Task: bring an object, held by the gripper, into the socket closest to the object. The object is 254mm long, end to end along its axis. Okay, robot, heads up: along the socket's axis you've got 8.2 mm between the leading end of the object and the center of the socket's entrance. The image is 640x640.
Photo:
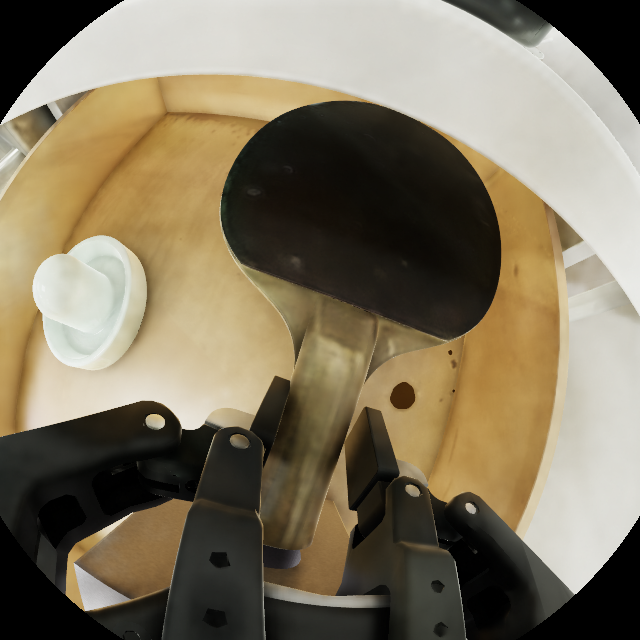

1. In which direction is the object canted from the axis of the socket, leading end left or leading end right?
Left

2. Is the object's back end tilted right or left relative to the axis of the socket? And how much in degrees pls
Right, 2 degrees

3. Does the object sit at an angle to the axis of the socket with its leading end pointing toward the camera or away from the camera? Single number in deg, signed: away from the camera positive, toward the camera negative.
0

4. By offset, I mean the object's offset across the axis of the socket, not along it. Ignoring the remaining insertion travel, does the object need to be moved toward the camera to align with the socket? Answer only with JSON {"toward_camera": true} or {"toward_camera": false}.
{"toward_camera": true}

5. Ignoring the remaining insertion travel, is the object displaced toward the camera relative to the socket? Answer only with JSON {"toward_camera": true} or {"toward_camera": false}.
{"toward_camera": false}

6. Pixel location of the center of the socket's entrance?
(260, 545)

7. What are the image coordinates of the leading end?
(272, 531)

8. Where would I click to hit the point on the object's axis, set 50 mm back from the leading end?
(309, 428)

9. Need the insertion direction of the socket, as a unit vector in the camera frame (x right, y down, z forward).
[-0.28, 0.93, -0.25]

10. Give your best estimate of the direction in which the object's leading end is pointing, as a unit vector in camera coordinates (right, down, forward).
[-0.32, 0.92, -0.24]

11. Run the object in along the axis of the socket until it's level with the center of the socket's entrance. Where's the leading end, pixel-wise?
(267, 544)
